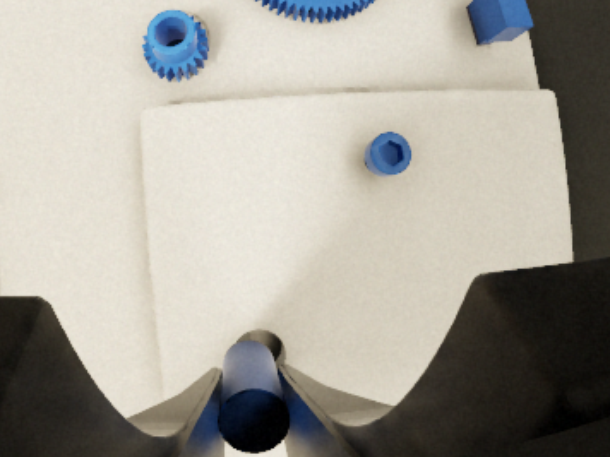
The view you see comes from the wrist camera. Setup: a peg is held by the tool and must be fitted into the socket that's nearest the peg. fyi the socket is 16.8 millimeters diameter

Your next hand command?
Shift the peg 3.6 mm right and 2.2 mm to the near side. Then push it straight in.

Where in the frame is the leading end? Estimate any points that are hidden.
(248, 363)

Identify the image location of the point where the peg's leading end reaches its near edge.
(245, 339)

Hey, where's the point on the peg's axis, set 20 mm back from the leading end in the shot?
(250, 382)

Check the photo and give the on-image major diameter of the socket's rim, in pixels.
53

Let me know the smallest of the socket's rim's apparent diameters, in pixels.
50

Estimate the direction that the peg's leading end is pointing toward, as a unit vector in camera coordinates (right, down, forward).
[-0.05, 0.05, 1.00]

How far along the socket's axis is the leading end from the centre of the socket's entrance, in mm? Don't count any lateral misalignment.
Unclear from nearly end-on: probably 0 to 9 mm. A side view would help.

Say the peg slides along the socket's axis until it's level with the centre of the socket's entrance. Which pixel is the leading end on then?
(248, 363)

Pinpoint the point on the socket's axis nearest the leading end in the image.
(259, 355)
